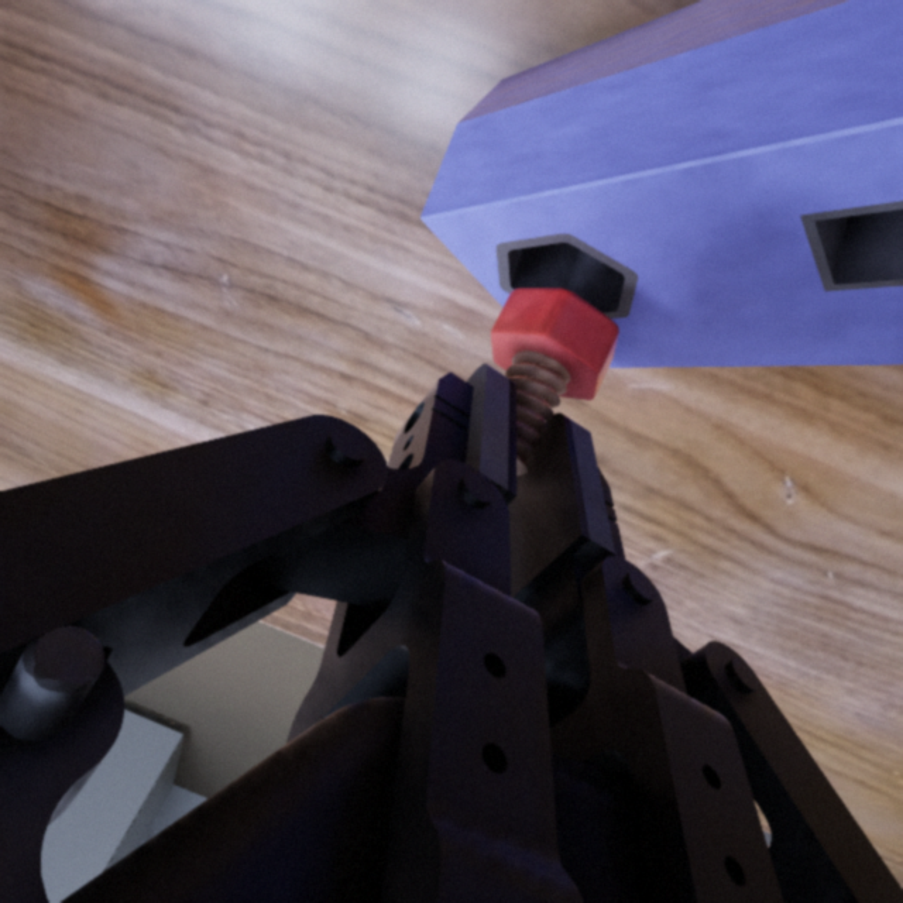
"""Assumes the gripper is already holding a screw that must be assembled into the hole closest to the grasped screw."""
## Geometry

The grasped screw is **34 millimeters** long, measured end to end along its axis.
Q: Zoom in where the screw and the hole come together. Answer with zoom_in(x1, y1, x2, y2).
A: zoom_in(440, 160, 770, 490)
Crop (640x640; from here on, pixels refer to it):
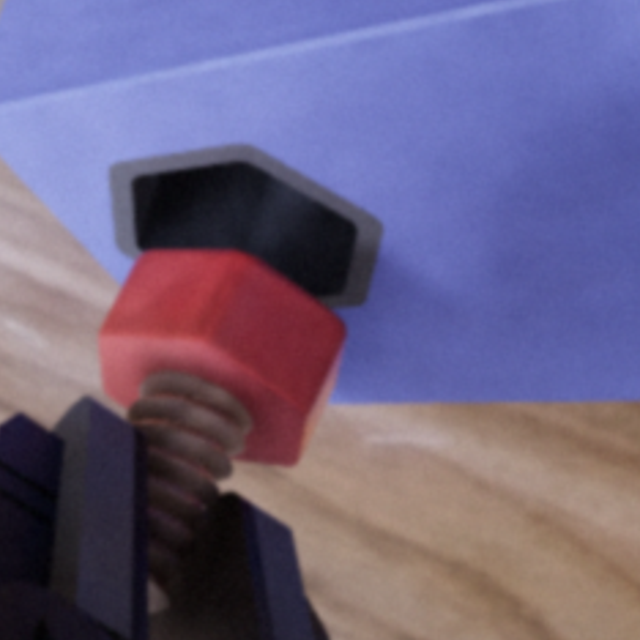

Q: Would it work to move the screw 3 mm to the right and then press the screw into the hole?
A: No. That move goes the wrong way. Tilt the screw's back end 8° to the right, pivoting on its leading end. Shift the screw 3 mm to the left. Then push it straight in.
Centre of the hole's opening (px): [240, 237]
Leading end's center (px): [245, 308]
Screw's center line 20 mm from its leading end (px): [165, 470]
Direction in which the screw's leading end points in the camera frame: [0.44, -0.86, 0.26]
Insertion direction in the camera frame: [0.31, -0.91, 0.27]
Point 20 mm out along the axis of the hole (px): [187, 404]

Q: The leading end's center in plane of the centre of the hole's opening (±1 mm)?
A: No
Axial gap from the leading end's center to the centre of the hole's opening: 8 mm
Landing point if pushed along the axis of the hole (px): [264, 245]
